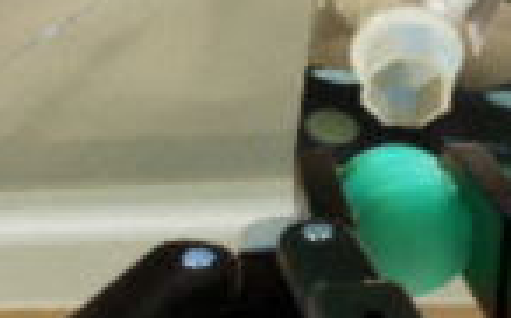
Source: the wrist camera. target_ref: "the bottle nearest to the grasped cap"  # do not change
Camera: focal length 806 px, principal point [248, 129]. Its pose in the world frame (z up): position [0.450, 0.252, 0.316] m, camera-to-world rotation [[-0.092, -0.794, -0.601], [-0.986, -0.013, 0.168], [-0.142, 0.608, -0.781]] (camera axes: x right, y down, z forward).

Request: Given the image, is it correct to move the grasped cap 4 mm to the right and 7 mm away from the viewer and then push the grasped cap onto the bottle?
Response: No. That move goes the wrong way. Tilt the grasped cap's tail end 11 degrees to the left and 14 degrees away from the viewer, pivoting on its leading end. Move the grasped cap 4 mm to the right and 7 mm toward the viewer. Then slide it straight on.

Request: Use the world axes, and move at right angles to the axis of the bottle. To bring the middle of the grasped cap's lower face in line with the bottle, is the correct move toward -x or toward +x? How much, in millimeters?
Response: +x, 8 mm

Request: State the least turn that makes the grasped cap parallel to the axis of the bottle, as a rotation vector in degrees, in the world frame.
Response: [-10, -14, 0]

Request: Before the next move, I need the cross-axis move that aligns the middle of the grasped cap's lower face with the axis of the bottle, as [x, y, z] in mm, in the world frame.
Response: [7.6, -3.5, 0.0]
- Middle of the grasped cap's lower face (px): [389, 201]
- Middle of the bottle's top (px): [406, 91]
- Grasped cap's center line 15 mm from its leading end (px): [404, 240]
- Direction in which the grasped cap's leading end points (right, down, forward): [-0.02, -0.39, 0.92]
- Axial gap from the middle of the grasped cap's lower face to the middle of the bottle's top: 28 mm
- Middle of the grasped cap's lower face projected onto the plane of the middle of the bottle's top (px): [390, 118]
